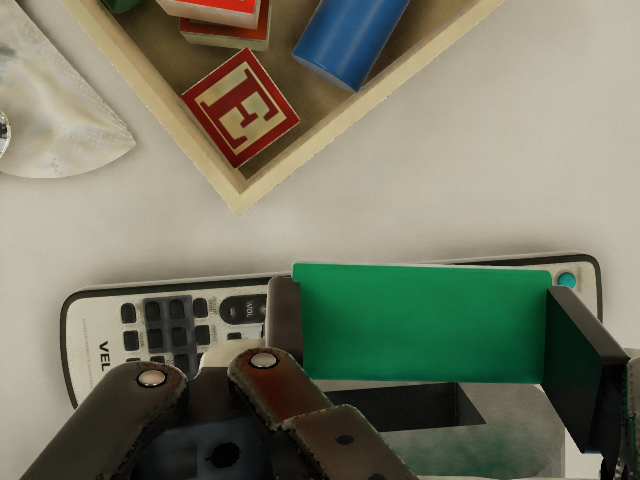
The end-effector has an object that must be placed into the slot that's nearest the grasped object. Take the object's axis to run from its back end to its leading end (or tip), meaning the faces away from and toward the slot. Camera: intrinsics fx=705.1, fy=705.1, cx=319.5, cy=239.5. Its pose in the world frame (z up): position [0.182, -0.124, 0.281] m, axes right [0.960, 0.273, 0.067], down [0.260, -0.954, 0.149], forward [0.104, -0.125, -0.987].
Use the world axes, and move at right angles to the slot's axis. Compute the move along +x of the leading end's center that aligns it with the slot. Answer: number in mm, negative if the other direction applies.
-13.2
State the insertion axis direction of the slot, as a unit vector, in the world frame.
[0.33, -0.95, 0.00]
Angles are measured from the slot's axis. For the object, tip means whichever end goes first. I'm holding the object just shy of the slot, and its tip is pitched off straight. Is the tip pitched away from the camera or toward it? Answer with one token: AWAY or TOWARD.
TOWARD
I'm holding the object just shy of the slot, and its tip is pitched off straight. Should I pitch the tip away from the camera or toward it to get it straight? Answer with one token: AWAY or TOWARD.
AWAY
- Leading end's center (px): (410, 373)
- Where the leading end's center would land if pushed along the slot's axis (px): (412, 424)
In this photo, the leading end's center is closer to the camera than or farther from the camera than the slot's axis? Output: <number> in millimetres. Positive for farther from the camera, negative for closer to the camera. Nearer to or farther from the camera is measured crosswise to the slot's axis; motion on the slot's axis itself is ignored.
-10.0
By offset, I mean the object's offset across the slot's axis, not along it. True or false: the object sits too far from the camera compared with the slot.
False
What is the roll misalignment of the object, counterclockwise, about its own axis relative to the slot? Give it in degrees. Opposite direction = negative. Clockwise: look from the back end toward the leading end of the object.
0
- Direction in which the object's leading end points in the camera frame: [-0.03, 1.00, 0.00]
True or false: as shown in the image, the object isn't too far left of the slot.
True
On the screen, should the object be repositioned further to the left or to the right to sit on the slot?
It should be repositioned further to the left.
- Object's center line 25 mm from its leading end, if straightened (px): (407, 274)
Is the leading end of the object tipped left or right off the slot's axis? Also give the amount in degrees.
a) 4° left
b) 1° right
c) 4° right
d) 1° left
a
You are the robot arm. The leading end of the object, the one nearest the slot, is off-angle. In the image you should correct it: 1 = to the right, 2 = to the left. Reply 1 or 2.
1
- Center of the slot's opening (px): (352, 410)
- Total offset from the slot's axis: 18.4 mm
